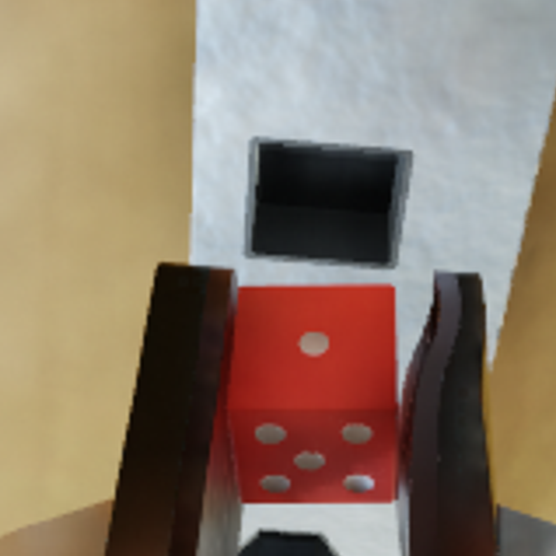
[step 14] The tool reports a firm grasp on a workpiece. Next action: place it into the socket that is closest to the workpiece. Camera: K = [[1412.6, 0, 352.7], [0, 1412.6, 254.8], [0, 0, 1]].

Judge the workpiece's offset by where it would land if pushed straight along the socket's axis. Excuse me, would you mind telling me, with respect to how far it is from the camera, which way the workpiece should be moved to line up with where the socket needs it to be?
Farther from the camera
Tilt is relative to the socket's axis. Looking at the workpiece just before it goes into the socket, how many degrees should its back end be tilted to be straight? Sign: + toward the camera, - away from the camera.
+4°
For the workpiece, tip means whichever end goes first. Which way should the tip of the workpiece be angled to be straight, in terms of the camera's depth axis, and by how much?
Away from the camera, 4°
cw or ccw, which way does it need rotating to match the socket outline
cw
